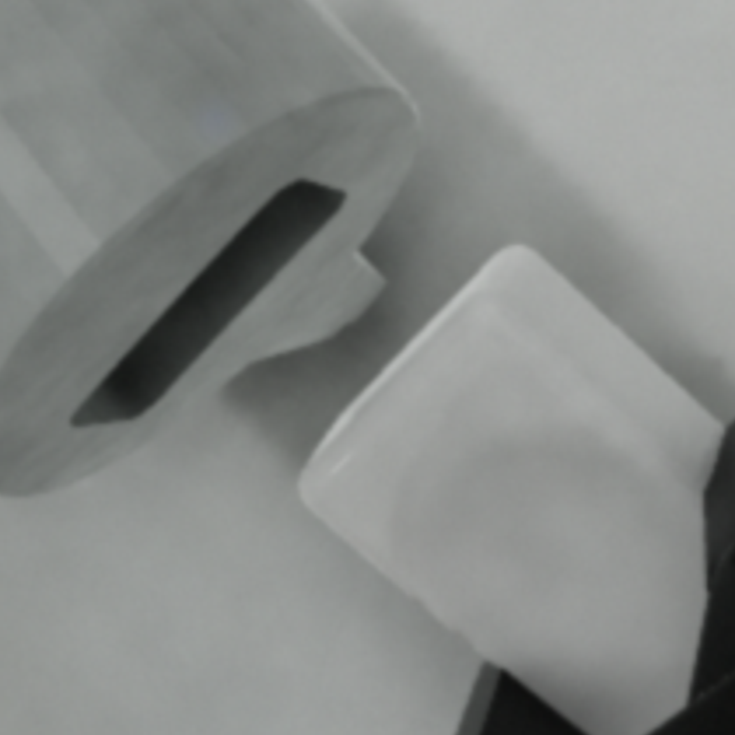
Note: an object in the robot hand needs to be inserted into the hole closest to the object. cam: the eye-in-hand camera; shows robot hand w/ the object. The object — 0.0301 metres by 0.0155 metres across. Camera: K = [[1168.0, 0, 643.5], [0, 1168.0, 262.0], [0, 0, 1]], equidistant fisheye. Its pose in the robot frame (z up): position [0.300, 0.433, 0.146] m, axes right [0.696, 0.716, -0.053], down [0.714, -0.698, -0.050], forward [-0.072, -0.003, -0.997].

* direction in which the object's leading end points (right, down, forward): [-0.72, -0.68, -0.14]
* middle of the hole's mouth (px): (208, 308)
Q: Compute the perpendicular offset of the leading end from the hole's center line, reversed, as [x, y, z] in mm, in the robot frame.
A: [0.0, -8.2, 6.4]
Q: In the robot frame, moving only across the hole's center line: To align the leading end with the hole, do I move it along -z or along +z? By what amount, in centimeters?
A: 0.64 cm +z
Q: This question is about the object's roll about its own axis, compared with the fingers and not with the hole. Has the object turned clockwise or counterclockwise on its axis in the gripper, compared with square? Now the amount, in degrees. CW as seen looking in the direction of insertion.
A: 12 degrees counterclockwise
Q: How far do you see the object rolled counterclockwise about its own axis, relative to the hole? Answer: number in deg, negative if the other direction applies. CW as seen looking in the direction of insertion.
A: 19
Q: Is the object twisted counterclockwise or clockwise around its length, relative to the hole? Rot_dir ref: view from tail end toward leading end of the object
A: counterclockwise
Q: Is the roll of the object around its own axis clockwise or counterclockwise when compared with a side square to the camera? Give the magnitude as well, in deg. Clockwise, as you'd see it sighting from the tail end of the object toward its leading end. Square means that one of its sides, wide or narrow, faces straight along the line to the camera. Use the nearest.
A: 31 degrees counterclockwise
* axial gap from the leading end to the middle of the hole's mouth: 1.44 cm
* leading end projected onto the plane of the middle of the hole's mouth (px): (294, 248)
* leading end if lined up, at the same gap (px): (313, 428)
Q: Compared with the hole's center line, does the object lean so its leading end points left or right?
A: left
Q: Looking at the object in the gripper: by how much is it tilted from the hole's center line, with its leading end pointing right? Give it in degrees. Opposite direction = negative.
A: -5
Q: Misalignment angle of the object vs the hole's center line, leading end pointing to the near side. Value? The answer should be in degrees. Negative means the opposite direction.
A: 12
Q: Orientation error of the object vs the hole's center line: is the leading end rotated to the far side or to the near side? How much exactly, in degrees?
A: 12 degrees to the near side
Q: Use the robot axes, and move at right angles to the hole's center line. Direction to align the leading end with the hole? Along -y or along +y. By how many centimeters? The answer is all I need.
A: 0.82 cm -y
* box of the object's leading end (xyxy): [279, 230, 517, 490]
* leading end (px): (396, 360)
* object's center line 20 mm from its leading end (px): (556, 504)
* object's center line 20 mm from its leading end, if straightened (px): (548, 521)
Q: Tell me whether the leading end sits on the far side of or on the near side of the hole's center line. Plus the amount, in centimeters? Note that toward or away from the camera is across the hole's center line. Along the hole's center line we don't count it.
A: 0.41 cm to the far side
